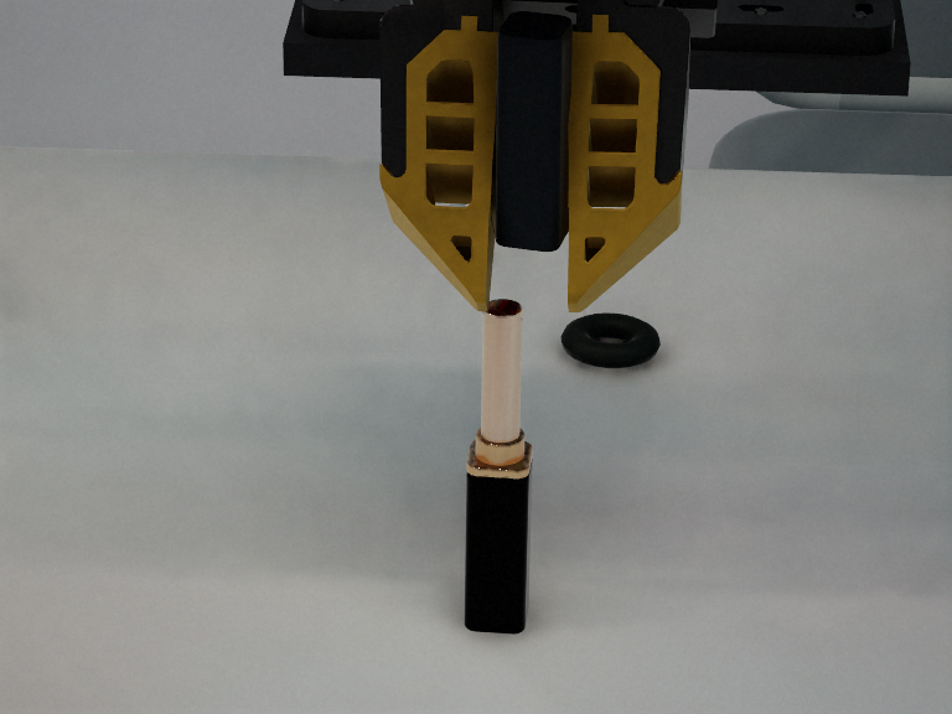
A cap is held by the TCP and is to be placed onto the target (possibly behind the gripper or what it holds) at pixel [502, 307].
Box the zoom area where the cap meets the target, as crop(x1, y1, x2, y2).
crop(360, 100, 620, 360)
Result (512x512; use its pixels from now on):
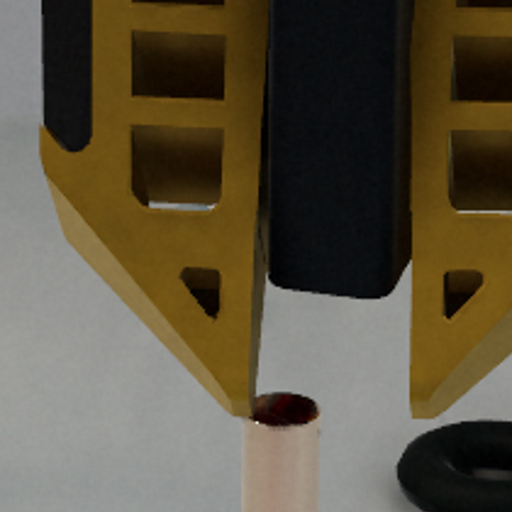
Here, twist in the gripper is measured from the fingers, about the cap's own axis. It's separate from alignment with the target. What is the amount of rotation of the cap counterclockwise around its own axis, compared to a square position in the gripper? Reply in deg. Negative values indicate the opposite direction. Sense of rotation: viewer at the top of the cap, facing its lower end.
-11
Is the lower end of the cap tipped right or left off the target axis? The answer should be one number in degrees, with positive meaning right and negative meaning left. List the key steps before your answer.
Lower end at (340, 266)
30 mm back along its center line: (343, 30)
If it were straight, that would be at (346, 26)
The difference has a component of 3.1 px left
At about 8.78 px/mm, that's 3.1 / 8.78 = 0.4 mm
Its top leans asin(0.4 / 30) = 1° that way, so its lower end points right
=> +1
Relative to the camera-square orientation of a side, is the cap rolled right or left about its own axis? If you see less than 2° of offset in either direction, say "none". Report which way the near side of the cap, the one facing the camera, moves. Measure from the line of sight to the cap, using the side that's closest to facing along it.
left
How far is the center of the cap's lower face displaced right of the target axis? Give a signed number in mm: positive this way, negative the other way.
+6.5
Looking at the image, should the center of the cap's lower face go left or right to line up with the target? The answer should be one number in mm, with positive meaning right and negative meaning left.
-6.5
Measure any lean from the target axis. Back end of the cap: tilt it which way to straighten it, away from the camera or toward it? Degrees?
Away from the camera, 2°
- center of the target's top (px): (282, 409)
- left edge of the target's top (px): (242, 408)
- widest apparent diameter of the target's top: 79 px
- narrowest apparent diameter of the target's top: 35 px
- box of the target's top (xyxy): [242, 391, 321, 427]
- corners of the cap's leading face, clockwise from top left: (295, 231), (418, 246), (386, 302), (262, 286)
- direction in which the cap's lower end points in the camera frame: [0.00, 0.87, 0.48]
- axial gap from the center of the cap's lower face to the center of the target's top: 17.6 mm
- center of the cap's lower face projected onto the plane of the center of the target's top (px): (337, 402)
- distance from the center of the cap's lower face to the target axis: 6.8 mm
